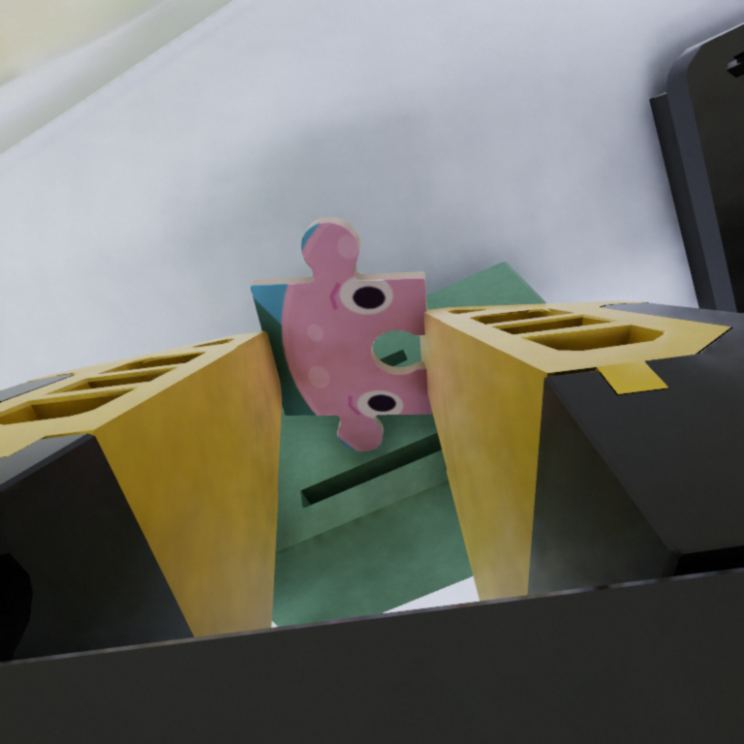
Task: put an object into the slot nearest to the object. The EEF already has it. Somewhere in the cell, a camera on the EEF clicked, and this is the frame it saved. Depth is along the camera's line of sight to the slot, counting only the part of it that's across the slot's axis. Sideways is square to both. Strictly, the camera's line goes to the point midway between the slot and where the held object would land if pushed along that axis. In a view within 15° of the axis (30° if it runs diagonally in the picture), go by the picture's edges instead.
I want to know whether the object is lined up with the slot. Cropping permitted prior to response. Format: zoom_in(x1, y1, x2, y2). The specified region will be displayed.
zoom_in(70, 210, 530, 670)
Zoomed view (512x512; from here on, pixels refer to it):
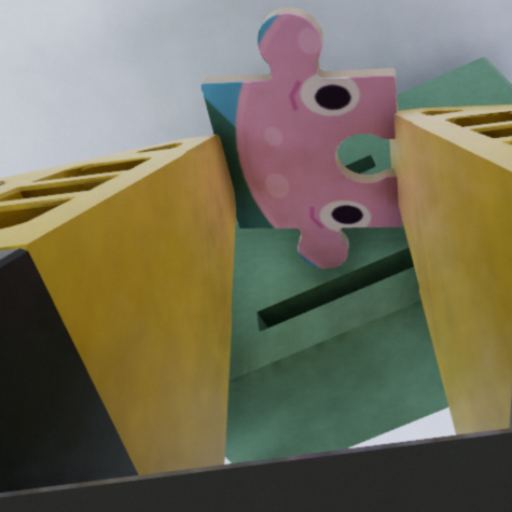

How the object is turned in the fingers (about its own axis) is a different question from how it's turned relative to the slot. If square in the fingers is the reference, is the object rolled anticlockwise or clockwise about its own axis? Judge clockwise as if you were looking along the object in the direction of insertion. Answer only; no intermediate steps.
clockwise

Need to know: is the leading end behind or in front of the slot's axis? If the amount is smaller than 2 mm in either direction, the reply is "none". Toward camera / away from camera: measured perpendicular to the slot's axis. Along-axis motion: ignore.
behind

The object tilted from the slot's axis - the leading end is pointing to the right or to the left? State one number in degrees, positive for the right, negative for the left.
-14

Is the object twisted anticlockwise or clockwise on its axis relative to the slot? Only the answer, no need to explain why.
clockwise

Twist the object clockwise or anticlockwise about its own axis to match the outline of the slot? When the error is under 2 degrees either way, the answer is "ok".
anticlockwise
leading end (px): [326, 265]
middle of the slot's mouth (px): [336, 288]
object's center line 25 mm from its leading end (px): [309, 158]
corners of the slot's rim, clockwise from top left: [256, 312], [412, 245], [420, 263], [259, 332]
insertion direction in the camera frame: [0.35, 0.72, 0.59]
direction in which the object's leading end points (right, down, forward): [0.10, 0.79, 0.60]
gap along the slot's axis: 2.5 mm
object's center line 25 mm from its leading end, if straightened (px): [272, 169]
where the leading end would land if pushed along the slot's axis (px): [330, 273]
